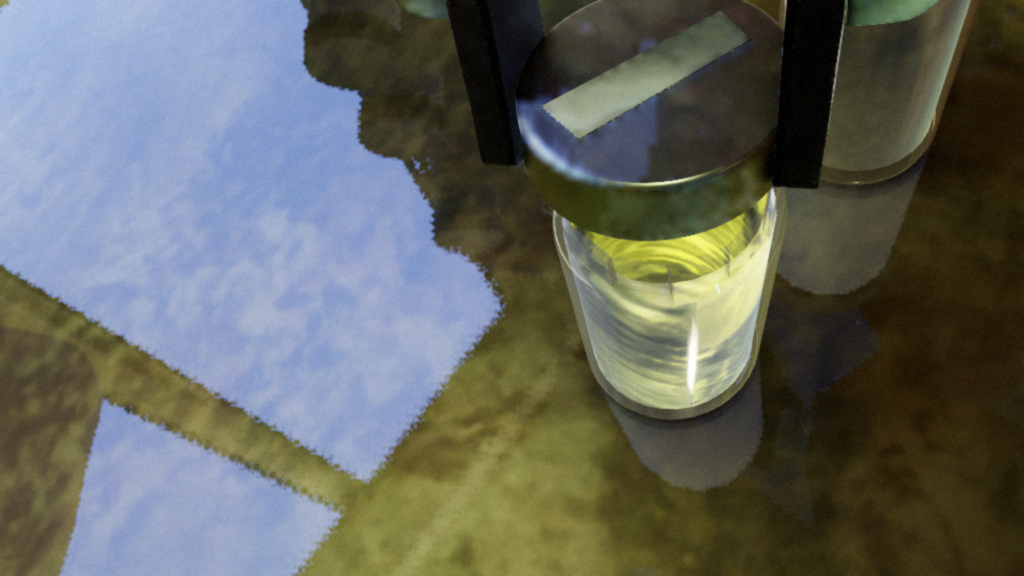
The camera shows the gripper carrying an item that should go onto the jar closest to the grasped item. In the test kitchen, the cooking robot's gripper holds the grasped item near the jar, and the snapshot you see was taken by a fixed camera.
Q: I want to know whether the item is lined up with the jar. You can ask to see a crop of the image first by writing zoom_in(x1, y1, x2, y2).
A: zoom_in(350, 0, 840, 490)
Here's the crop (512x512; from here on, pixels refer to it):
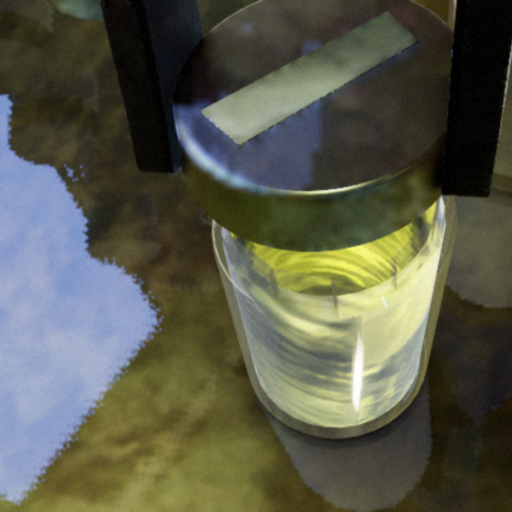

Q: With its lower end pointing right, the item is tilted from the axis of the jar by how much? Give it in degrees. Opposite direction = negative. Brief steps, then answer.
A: Lower end at (318, 139)
10 mm back along its center line: (314, 95)
If it were straight, that would be at (313, 100)
The difference has a component of 2.2 px right
At about 6.61 px/mm, that's 2.2 / 6.61 = 0.3 mm
Its top leans asin(0.3 / 10) = 2° that way, so its lower end points left
So: -2

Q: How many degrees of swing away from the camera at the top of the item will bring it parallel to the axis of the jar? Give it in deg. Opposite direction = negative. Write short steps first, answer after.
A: Lower end at (318, 139)
10 mm back along its center line: (314, 95)
If it were straight, that would be at (313, 100)
The difference has a component of 5.6 px farther from the camera
At about 5.17 px/mm, that's 5.6 / 5.17 = 1.1 mm
Its top leans asin(1.1 / 10) = 6° that way, so its lower end points closer to the camera
So: -6

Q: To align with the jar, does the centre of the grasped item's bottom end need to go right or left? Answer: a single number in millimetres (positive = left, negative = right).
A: -0.5

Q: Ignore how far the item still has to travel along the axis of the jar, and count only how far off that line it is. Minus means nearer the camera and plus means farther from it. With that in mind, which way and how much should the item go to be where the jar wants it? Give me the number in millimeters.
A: -5.7 mm

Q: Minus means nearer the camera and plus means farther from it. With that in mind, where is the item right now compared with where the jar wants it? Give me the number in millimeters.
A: +5.7 mm

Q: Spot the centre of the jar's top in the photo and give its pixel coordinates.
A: (326, 176)

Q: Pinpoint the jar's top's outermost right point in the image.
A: (451, 157)

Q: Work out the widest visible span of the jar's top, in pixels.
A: 246 px

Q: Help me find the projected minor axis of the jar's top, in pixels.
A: 200 px

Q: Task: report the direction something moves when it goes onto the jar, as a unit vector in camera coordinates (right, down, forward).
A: [0.23, 0.43, 0.87]

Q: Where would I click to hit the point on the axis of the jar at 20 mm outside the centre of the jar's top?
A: (316, 99)

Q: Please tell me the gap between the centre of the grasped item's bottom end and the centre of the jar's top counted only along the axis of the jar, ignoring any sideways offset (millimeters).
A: 2.7 mm

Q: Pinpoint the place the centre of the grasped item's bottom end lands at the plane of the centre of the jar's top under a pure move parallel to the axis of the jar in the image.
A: (319, 148)
